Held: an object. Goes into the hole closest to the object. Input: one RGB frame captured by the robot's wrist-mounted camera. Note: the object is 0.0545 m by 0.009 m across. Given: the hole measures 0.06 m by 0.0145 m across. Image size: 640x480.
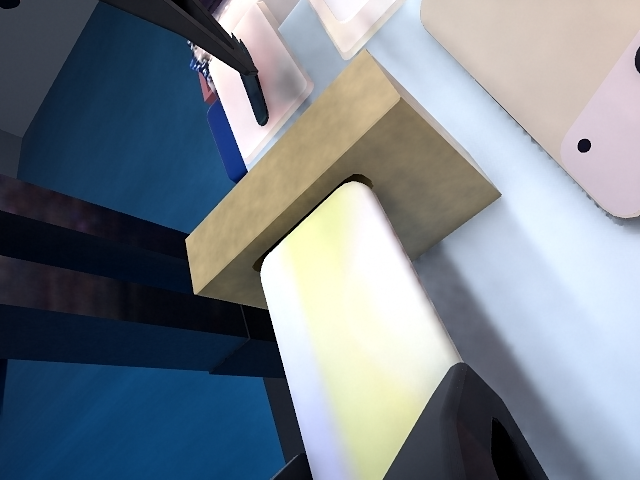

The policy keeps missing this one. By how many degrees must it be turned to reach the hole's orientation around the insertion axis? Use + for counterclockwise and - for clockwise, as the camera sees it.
-2.2°

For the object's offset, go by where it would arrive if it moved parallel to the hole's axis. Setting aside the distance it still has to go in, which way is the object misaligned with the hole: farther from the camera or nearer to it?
Nearer

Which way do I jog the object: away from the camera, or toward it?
away
